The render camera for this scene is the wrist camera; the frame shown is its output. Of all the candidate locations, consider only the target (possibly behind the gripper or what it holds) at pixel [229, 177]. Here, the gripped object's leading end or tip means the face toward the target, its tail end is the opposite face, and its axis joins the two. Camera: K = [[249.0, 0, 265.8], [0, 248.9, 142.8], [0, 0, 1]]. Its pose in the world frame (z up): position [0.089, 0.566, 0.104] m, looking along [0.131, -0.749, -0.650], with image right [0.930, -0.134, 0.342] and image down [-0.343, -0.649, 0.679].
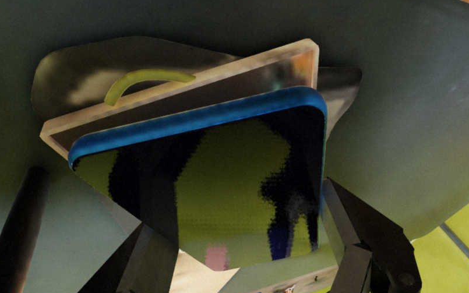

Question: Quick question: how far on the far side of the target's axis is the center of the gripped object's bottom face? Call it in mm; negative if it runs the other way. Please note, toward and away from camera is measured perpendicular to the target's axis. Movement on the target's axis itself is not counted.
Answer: -0.3
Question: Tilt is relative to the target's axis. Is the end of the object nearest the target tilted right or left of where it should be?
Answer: right
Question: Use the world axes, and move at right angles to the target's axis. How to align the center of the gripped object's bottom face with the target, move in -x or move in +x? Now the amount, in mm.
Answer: -x, 1.5 mm
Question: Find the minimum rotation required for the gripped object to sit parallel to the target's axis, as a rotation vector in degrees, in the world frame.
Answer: [-2, 12, 0]
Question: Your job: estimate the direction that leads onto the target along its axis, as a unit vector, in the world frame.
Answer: [0.00, 0.00, -1.00]
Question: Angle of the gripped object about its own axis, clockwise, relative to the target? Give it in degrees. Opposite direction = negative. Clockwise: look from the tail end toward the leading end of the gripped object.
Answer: -1.1
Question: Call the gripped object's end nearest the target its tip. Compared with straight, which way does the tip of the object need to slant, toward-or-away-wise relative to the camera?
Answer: Away from the camera
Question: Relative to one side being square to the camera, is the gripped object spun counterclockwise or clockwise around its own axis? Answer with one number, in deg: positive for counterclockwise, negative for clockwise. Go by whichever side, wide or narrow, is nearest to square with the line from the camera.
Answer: +10.2
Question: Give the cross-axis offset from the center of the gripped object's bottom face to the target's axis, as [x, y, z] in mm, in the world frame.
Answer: [-1.5, -0.2, 0.0]
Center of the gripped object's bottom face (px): (242, 209)
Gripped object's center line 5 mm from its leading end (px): (243, 218)
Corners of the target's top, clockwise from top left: (45, 133), (312, 47), (311, 197), (182, 250)
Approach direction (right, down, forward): [-0.34, -0.68, 0.65]
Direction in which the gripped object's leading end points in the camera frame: [-0.15, -0.76, 0.64]
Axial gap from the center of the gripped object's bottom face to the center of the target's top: 22.4 mm
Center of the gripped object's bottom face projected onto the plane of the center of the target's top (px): (231, 176)
